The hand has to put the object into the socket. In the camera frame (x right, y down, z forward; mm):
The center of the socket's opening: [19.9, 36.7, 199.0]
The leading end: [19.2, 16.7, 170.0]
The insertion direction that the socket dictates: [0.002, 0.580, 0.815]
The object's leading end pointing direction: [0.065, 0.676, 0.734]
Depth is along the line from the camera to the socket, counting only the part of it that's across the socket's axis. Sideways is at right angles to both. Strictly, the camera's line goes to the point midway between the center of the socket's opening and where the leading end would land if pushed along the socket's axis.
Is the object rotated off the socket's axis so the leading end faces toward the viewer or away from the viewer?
Toward

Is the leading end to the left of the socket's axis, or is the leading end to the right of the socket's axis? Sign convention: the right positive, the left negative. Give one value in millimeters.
-0.5

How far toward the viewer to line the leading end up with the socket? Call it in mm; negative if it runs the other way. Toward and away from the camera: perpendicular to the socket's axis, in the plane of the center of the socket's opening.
-0.6

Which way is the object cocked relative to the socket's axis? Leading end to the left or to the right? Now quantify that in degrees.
Right, 5°
